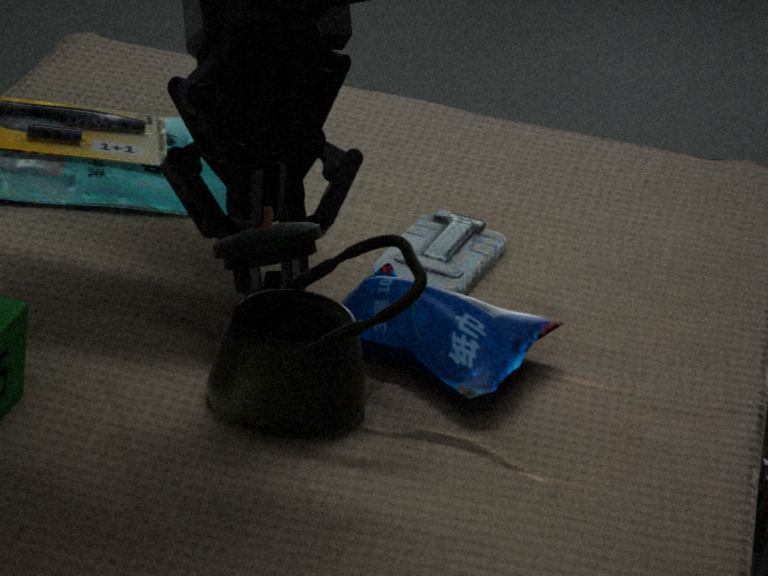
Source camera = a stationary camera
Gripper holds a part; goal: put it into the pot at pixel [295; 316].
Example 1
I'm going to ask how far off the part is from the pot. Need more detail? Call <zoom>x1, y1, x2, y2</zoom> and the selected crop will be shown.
<zoom>110, 90, 450, 430</zoom>
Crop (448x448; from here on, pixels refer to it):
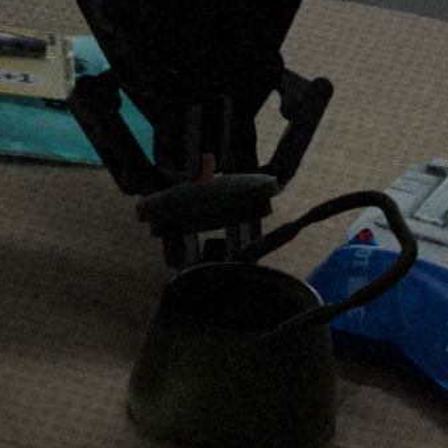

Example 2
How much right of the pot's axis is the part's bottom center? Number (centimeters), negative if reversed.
-1.9

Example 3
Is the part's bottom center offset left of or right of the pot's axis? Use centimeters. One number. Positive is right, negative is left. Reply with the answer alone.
-1.9

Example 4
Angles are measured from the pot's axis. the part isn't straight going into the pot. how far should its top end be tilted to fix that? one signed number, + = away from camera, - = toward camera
-20°

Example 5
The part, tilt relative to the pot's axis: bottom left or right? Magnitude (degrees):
18° right

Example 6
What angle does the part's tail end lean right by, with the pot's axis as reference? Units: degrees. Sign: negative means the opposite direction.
-18

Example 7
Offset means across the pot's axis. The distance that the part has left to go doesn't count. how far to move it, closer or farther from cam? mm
farther, 15 mm

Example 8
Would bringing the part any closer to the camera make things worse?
Yes

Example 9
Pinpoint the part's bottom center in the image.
(212, 224)

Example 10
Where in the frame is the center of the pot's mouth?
(244, 297)

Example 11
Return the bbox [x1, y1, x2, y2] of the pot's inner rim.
[170, 263, 318, 333]

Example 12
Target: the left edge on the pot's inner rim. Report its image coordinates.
(169, 289)

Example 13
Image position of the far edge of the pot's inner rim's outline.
(247, 264)

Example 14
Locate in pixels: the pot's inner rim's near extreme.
(240, 333)

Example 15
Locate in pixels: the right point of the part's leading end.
(272, 212)

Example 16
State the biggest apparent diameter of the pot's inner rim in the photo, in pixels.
148

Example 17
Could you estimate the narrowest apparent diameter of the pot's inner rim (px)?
68

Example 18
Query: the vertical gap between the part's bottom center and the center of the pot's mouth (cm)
4.3

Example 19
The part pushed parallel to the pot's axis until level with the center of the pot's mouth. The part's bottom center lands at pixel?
(202, 307)

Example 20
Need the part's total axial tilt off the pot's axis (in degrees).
26
